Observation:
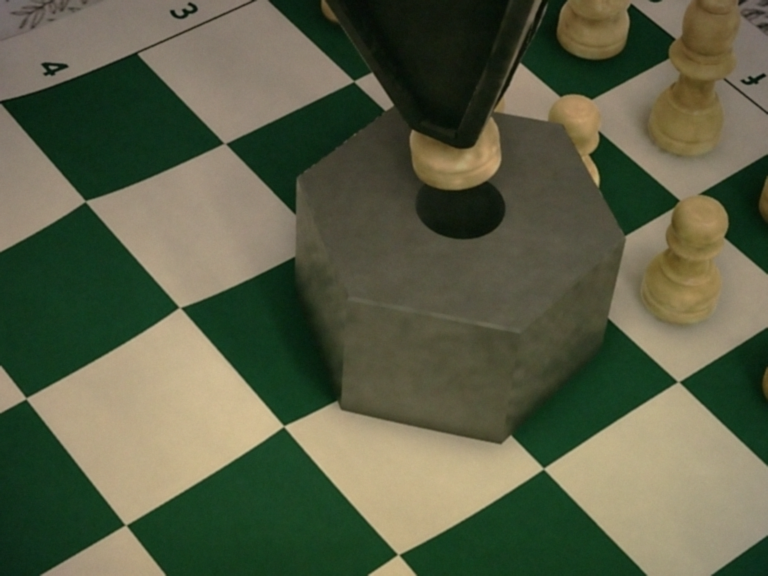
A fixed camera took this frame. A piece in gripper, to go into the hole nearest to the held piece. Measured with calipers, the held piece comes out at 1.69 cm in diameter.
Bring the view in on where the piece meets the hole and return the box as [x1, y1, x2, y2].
[350, 80, 540, 270]
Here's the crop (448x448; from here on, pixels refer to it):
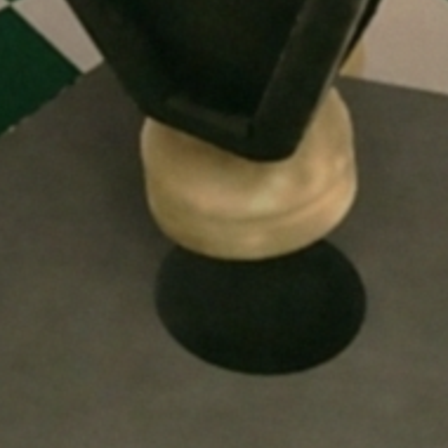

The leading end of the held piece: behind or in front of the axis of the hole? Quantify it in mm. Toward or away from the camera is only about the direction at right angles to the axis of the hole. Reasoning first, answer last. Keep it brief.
Leading end at [252, 190], hole at [260, 296]
Gap along the axis ≈ 12.1 mm
Pushed straight in, it lands at [240, 292]
Its miss has a component of 1.5 px away from the viewer
Scale that way ≈ 8.7 px/mm
Offset = 1.5 / 8.7 = 0.2 mm
So: 0.2 mm behind

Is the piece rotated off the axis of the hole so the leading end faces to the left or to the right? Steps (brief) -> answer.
Leading end at [252, 190]
10 mm back along its center line: [242, 98]
If it were straight, that would be at [262, 102]
The difference has a component of 20.5 px to the left
At about 12.57 px/mm, that's 20.5 / 12.57 = 1.6 mm
Its tail end leans asin(1.6 / 10) = 9° that way, so its leading end points to the right
So: right

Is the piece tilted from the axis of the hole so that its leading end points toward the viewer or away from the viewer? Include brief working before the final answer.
If it were straight, the piece would be seen about 45° from end-on
It's seen about 48° from end-on
Its tail end leans 48 - 45 = 3° away from the viewer, so its leading end points toward the viewer
So: toward

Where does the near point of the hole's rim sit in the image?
[250, 375]

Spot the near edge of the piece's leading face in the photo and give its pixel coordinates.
[242, 262]

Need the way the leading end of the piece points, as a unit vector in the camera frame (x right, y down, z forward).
[0.11, 0.68, 0.72]

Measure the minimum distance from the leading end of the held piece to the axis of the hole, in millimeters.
1.7
